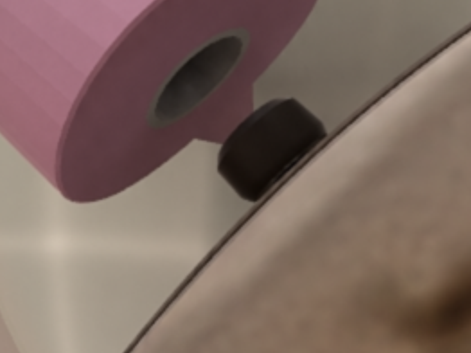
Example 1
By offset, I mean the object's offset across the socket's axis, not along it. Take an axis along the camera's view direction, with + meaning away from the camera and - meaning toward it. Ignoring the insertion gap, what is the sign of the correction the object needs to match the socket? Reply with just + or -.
+
